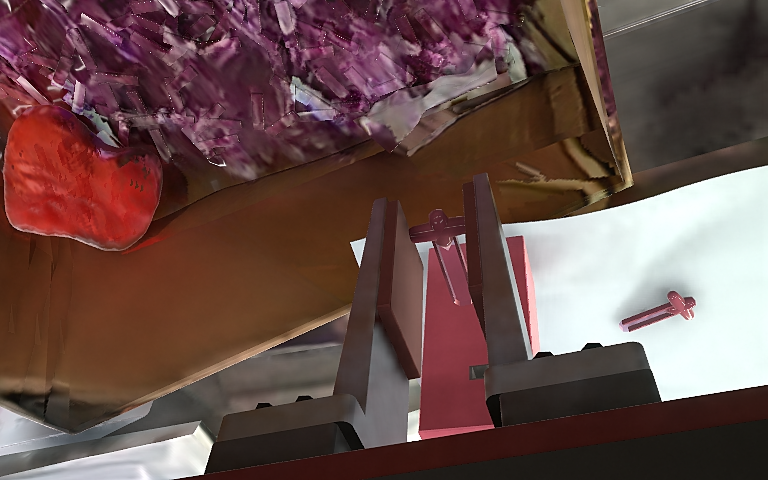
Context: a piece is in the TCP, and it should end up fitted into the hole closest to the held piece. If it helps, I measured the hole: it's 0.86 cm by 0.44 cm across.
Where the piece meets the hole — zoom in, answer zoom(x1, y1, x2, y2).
zoom(370, 210, 590, 430)
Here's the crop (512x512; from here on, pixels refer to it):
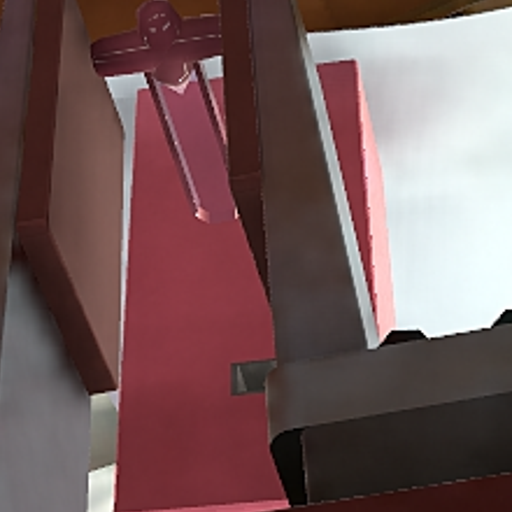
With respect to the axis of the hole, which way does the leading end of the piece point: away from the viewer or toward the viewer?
Toward
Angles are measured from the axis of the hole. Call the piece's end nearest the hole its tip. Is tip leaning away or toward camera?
toward
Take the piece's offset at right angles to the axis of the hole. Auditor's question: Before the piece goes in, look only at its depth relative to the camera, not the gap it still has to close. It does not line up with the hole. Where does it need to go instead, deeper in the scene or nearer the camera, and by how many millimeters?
Deeper in the scene, 1.8 mm
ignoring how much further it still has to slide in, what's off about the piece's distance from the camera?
it's too close
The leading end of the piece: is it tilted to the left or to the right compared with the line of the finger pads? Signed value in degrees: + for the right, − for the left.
0
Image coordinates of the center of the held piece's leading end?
(222, 216)
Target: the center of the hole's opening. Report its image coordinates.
(269, 375)
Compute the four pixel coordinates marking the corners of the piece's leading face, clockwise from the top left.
(200, 215), (245, 207), (245, 217), (199, 225)
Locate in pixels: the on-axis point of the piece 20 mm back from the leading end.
(178, 84)
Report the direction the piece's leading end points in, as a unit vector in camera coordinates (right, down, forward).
[0.31, 0.80, 0.52]
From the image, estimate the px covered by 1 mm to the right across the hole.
7.5
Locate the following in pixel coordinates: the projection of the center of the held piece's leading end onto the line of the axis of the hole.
(213, 207)
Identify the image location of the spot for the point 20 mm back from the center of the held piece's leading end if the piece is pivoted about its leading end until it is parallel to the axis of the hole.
(184, 100)
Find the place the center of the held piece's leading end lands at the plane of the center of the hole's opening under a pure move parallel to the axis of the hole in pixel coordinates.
(278, 384)
